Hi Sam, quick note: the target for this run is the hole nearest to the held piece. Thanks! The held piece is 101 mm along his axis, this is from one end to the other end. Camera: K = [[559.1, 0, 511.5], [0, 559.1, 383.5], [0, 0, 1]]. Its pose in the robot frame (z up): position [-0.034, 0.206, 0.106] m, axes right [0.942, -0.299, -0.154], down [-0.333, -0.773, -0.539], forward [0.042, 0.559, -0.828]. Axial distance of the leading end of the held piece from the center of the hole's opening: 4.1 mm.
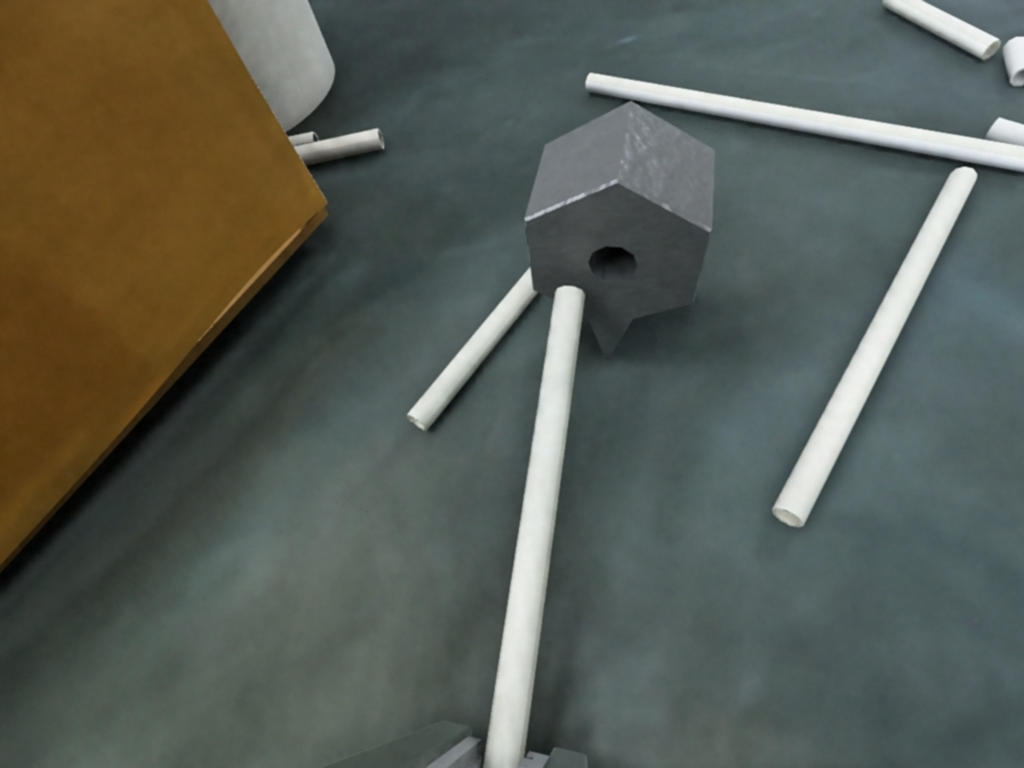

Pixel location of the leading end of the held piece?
[570, 293]

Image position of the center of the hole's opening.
[612, 264]

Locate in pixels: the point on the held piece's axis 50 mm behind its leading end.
[528, 585]

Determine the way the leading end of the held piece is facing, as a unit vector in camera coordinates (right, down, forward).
[0.16, -0.93, 0.33]

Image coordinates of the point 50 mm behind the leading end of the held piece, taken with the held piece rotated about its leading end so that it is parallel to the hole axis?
[513, 574]

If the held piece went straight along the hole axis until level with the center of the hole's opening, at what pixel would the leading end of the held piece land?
[573, 276]

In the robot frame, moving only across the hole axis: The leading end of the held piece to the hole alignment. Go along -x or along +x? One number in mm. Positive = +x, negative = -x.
6.2

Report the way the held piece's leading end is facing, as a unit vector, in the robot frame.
[0.47, 0.86, 0.20]

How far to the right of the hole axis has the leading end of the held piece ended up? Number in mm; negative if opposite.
-6.5

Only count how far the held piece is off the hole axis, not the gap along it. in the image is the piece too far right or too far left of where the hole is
too far left

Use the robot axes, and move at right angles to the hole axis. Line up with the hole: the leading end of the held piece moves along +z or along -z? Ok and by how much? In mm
+z, 3.6 mm

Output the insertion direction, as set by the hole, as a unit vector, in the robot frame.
[0.49, 0.87, 0.00]

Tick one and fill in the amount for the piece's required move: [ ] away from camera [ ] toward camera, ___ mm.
Toward camera, 4.6 mm

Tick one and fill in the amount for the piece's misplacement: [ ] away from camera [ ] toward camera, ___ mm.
Away from camera, 4.6 mm

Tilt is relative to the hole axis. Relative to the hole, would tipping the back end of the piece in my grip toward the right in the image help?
No

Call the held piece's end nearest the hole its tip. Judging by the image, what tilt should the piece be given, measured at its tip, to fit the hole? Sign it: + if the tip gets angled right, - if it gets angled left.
2°

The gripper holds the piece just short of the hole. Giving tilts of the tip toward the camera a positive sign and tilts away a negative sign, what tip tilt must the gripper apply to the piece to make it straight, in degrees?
-12°

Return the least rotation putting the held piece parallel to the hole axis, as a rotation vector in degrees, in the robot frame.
[-10, 6, -1]

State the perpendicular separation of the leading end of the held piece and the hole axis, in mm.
8.0 mm
